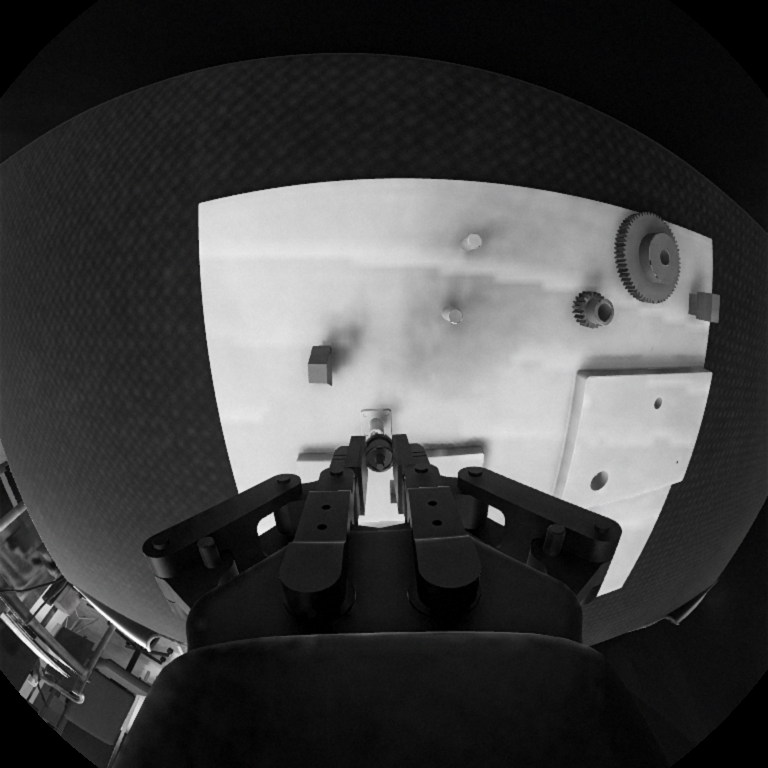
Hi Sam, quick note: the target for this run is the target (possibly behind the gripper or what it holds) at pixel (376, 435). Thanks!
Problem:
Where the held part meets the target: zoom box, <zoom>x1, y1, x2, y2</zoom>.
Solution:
<zoom>330, 410, 430, 510</zoom>
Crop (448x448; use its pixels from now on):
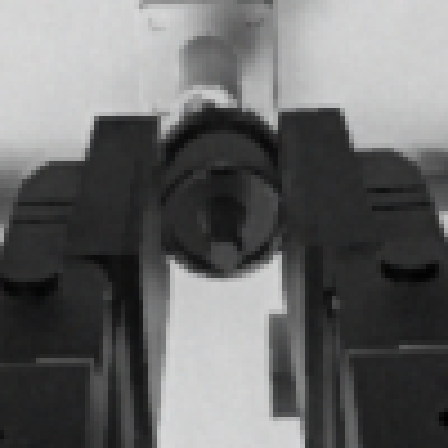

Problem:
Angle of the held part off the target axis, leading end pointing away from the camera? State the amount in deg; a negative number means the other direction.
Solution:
4

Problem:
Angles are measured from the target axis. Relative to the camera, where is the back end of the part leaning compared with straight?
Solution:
Toward the camera

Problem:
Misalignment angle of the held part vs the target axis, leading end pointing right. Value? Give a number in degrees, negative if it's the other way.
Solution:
0

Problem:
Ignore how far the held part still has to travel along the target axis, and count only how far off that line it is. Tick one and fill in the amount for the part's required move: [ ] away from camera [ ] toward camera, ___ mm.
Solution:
Away from camera, 1.9 mm

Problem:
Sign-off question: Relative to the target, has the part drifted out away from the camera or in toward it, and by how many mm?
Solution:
In toward the camera, 1.9 mm
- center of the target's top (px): [207, 113]
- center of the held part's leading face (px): [221, 165]
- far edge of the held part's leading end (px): [221, 224]
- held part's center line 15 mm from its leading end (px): [222, 224]
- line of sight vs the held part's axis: 24°
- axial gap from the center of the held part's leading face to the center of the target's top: 17.0 mm
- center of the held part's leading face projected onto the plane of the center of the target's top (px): [220, 99]
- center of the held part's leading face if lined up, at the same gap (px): [207, 180]
